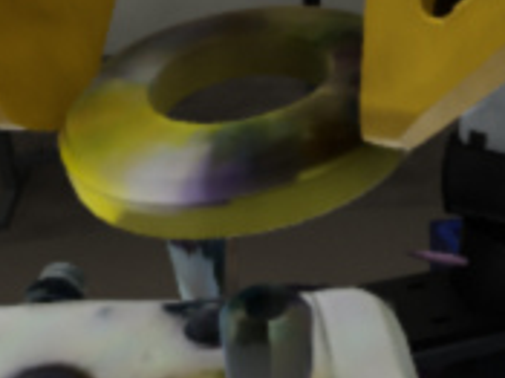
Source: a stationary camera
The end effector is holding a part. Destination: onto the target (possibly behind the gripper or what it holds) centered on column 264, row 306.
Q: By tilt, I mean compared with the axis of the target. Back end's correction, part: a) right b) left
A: a

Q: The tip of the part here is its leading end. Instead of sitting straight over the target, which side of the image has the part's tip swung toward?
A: Right

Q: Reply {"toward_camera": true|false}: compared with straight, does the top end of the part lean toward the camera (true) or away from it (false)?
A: {"toward_camera": true}

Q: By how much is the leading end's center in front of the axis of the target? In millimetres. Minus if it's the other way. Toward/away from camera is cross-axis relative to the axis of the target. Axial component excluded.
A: 0.1

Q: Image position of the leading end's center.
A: (249, 121)

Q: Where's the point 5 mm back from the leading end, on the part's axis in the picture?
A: (242, 79)

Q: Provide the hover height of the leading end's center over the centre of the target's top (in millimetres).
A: 23.5

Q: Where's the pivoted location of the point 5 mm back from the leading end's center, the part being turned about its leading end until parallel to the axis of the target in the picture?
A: (245, 75)
